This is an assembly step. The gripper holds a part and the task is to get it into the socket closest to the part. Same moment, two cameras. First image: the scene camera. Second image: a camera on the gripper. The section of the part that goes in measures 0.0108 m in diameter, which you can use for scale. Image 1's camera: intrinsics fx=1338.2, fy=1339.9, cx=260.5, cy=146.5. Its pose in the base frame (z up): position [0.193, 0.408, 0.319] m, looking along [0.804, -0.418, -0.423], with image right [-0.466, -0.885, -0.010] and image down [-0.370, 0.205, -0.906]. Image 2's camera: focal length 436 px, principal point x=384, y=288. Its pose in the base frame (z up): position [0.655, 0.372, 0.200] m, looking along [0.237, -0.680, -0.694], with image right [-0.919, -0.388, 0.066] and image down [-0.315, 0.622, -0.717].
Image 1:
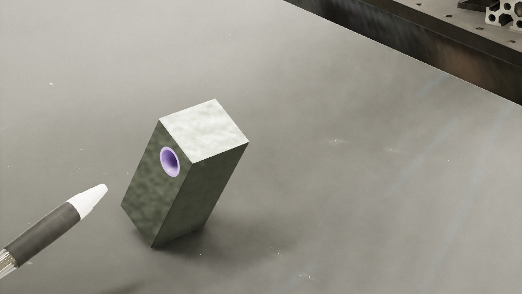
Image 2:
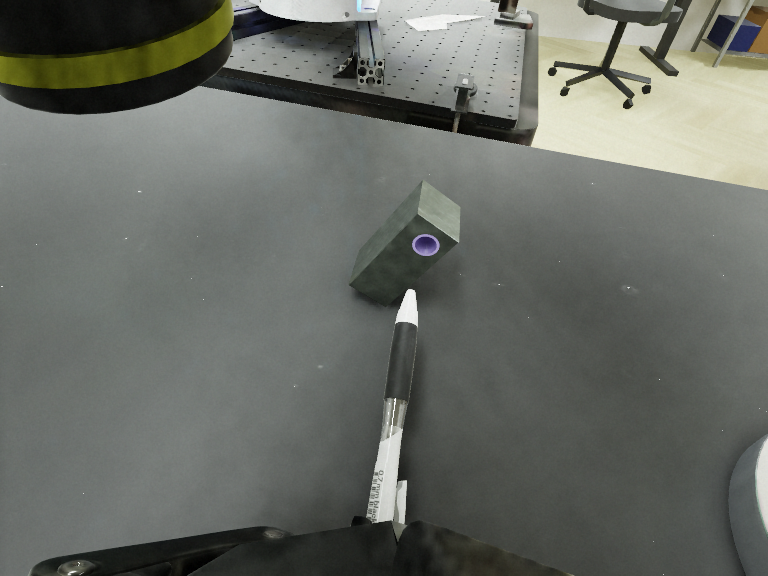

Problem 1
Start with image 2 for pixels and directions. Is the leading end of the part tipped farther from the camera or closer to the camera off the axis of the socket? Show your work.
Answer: If it were straight, the part would be seen about 44° from end-on
It's seen about 61° from end-on
Its tail end leans 61 - 44 = 17° farther from the camera, so its leading end points closer to the camera
So: closer

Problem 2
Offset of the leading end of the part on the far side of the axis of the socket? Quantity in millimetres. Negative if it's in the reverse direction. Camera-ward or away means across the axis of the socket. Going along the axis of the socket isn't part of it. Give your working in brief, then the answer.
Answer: Image 2: leading end at x=411, y=291, socket at x=425, y=245
Image 1: leading end at x=104, y=187, socket at x=169, y=161
Let g be the gap along the axis, d the offset away from image 2's camera, and s the offset to the right in image 2
s ≈ -4.2 mm
In image 2 it looks 22.4 mm out along the axis: 0.61 g + 0.79 d + 0.01 s = 22.4
In image 1 it looks 0.2 mm across the axis (down is positive): 0.87 d + 0.5 s = 0.2
Solving: g = 33.4 mm, d = 2.6 mm
So: 2.6

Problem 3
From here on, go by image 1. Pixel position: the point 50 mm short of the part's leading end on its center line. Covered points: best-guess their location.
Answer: x=16, y=253

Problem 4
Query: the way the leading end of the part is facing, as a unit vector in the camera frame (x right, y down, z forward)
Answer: [0.70, -0.55, 0.46]

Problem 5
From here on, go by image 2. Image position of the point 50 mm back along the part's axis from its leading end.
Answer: x=397, y=393

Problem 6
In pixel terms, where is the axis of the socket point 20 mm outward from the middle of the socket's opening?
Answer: x=422, y=270

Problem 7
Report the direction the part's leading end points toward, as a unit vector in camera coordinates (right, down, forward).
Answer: [0.15, -0.87, 0.48]

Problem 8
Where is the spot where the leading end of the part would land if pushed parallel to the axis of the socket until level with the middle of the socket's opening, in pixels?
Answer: x=417, y=248

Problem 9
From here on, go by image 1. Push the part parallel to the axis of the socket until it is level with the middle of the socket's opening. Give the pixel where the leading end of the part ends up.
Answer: x=164, y=164

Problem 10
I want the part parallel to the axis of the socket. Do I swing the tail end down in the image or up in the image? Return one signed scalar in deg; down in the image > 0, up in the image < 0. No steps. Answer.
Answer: -15

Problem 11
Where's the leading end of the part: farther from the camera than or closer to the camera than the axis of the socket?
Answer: farther
